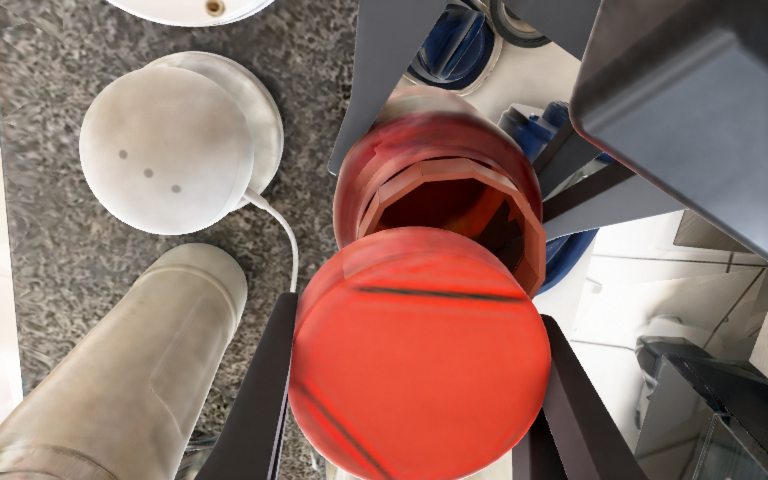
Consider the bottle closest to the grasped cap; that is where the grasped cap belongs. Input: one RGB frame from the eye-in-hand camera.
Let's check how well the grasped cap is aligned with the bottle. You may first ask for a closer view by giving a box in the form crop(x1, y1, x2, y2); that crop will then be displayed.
crop(210, 50, 640, 480)
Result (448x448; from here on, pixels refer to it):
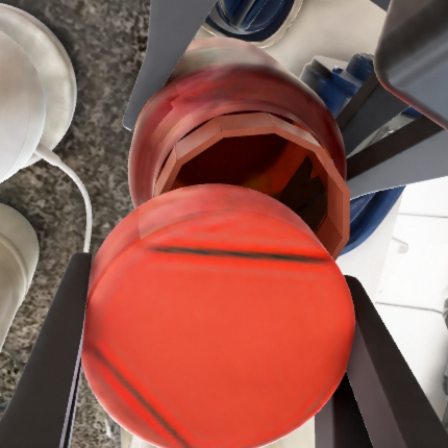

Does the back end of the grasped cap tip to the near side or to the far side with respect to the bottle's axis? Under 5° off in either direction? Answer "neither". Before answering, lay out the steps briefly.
Leading end at [208, 299]
10 mm back along its center line: [215, 326]
If it were straight, that would be at [212, 327]
The difference has a component of 0.5 px to the near side
At about 4.93 px/mm, that's 0.5 / 4.93 = 0.1 mm
Its back end leans asin(0.1 / 10) = 1° that way, so its leading end points to the far side
Answer: neither

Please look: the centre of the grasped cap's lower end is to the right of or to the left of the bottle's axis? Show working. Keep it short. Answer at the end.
Leading end at [208, 299], bottle at [253, 223]
Gap along the axis ≈ 13.4 mm
Pushed straight on, it lands at [204, 267]
Its miss has a component of 58.5 px left
Scale that way ≈ 4.8 px/mm
Offset = 58.5 / 4.8 = 12.2 mm
Answer: left

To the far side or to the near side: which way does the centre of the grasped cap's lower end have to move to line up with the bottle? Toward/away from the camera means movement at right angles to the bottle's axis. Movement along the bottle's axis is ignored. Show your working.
Leading end at [208, 299], bottle at [253, 223]
Gap along the axis ≈ 13.4 mm
Pushed straight on, it lands at [204, 267]
Its miss has a component of 32.1 px to the far side
Scale that way ≈ 4.35 px/mm
Offset = 32.1 / 4.35 = 7.4 mm
Answer: near side

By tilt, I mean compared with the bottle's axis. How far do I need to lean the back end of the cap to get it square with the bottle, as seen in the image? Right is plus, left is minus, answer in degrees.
-3°

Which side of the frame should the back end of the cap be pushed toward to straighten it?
Left
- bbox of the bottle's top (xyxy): [154, 126, 350, 309]
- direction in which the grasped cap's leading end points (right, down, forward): [-0.08, -0.32, 0.94]
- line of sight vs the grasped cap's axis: 29°
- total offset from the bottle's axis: 14.3 mm
